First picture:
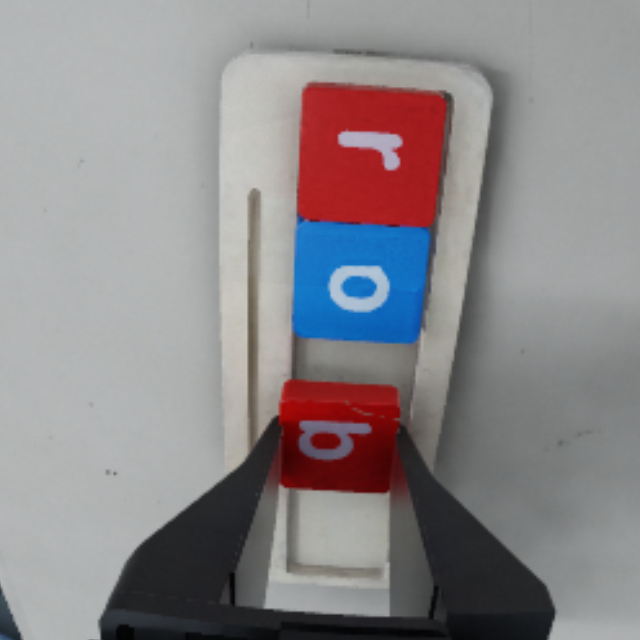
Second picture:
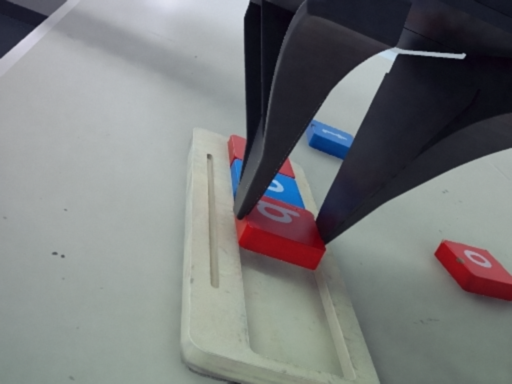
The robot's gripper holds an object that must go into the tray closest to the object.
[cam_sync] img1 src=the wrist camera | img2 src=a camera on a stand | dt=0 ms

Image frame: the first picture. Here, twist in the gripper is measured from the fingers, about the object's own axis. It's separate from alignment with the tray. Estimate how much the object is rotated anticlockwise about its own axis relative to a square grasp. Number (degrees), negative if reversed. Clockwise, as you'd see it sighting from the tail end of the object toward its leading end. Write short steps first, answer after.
Across its leading end, its midline runs from [282, 424] to [394, 431]
Square in the fingers, that would run from [282, 424] to [394, 432]
So it's rolled about 1° anticlockwise
So: 1

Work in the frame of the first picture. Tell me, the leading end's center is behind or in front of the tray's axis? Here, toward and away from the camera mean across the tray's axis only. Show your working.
The first picture: leading end at [338, 428], tray at [345, 468]
The second picture: leading end at [273, 238], tray at [283, 268]
Let g be the gap along the axis, d the offset away from the first picture's camera, and s the offset to the right in the first picture
s ≈ -2.5 mm
In the first picture it looks -11.1 mm out along the axis: 0.67 g + 0.74 d + 0.01 s = -11.1
In the second picture it looks 8.7 mm out along the axis: 0.89 g - 0.43 d + 0.18 s = 8.7
Solving: g = 2.1 mm, d = -16.9 mm
So: In front

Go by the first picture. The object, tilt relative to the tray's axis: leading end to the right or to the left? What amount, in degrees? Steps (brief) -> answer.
Leading end at [338, 428]
10 mm back along its center line: [337, 451]
If it were straight, that would be at [337, 451]
The difference has a component of 0.2 px to the right
At about 3.76 px/mm, that's 0.2 / 3.76 = 0.1 mm
Its tail end leans asin(0.1 / 10) = 1° that way, so its leading end points to the left
So: Left, 1°
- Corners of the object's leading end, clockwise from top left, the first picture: [282, 378], [400, 385], [389, 473], [281, 467]
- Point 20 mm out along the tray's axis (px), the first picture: [343, 517]
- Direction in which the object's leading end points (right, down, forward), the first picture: [0.01, -0.43, 0.91]
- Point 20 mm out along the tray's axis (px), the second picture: [306, 223]
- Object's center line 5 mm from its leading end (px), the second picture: [278, 227]
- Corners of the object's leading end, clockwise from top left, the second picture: [232, 206], [303, 229], [317, 272], [238, 247]
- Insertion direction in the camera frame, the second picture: [-0.38, 0.84, 0.38]
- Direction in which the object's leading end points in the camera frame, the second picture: [-0.39, 0.84, 0.37]
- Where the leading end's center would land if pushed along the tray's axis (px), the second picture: [270, 242]
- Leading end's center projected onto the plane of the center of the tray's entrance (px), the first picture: [338, 423]
